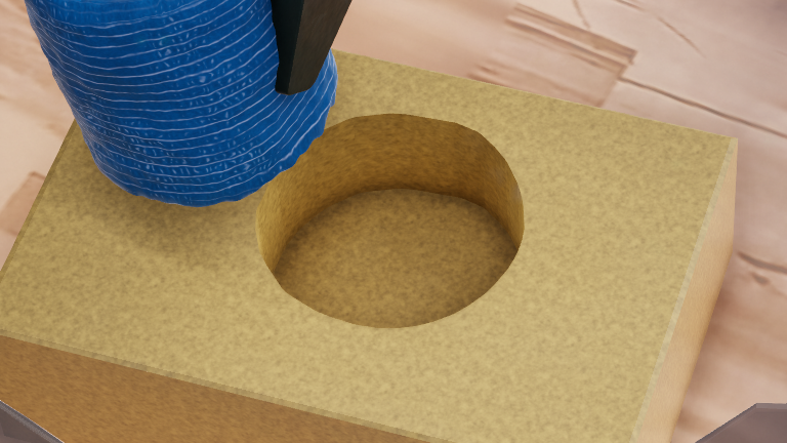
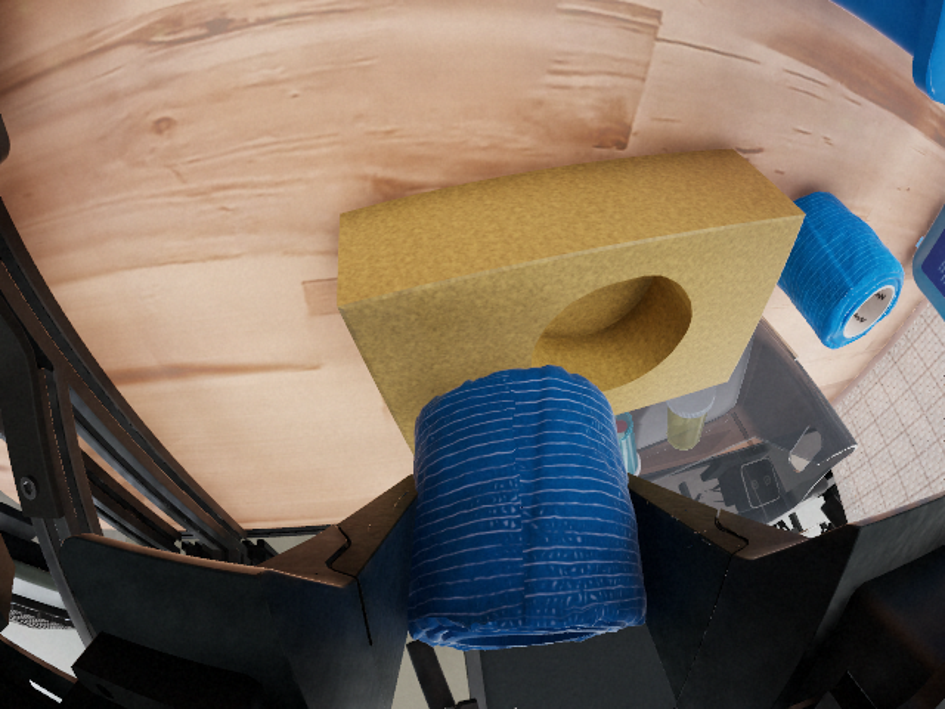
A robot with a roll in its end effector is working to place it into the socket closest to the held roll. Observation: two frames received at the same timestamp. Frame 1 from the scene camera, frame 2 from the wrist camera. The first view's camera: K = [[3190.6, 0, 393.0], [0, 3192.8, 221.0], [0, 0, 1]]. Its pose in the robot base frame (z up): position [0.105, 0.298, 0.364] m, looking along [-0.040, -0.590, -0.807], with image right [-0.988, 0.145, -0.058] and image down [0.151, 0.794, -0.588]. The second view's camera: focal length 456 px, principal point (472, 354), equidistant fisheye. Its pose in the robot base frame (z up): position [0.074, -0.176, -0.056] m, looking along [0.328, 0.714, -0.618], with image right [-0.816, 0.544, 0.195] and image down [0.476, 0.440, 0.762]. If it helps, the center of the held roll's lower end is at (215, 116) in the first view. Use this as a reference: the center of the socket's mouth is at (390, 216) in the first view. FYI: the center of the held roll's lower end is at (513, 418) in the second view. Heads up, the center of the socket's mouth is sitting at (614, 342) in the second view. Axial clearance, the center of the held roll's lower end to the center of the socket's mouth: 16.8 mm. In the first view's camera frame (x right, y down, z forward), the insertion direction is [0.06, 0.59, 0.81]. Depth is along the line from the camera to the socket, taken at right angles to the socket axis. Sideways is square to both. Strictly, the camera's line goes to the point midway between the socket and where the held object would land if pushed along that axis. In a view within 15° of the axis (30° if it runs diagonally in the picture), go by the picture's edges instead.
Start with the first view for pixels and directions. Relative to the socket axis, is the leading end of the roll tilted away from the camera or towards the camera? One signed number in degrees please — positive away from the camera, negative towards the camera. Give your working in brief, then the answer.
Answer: If it were straight, the roll would be seen about 39° from end-on
It's seen about 46° from end-on
Its rear end leans 46 - 39 = 7° away from the camera, so its leading end points towards the camera
Final answer: -7
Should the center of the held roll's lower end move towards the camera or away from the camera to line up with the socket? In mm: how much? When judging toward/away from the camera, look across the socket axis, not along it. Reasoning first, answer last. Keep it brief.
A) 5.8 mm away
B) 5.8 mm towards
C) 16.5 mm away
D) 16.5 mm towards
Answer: The first view: leading end at (215, 116), socket at (390, 216)
The second view: leading end at (513, 418), socket at (614, 342)
Let g be the gap along the axis, d the offset away from the first view's camera, and s the offset to the right in the first view
s ≈ -30.5 mm
In the first view it looks 22.2 mm out along the axis: 0.59 g + 0.8 d + 0.03 s = 22.2
In the second view it looks 5.7 mm out along the axis: 0.84 g - 0.55 d - 0.02 s = 5.7
Solving: g = 16.8 mm, d = 16.5 mm
Final answer: D
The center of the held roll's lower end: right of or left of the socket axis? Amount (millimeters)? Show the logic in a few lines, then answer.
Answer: Leading end at (215, 116), socket at (390, 216)
Gap along the axis ≈ 16.8 mm
Pushed straight in, it lands at (224, 169)
Its miss has a component of 158.1 px left
Scale that way ≈ 5.18 px/mm
Offset = 158.1 / 5.18 = 30.5 mm
Final answer: left, 30.5 mm
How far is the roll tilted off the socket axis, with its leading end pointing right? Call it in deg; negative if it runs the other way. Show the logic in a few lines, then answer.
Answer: Leading end at (215, 116)
20 mm back along its center line: (188, 44)
If it were straight, that would be at (204, 50)
The difference has a component of 15.6 px left
At about 5.39 px/mm, that's 15.6 / 5.39 = 2.9 mm
Its rear end leans asin(2.9 / 20) = 8° that way, so its leading end points right
Final answer: 8
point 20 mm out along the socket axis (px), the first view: (384, 153)
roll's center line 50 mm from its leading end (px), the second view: (525, 620)
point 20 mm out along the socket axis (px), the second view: (641, 399)
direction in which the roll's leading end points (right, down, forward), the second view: [-0.01, -0.76, 0.65]
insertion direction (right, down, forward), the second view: [-0.20, -0.76, 0.62]
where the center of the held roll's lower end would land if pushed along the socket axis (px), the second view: (498, 367)
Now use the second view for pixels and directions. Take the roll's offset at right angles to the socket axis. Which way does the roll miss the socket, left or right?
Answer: left
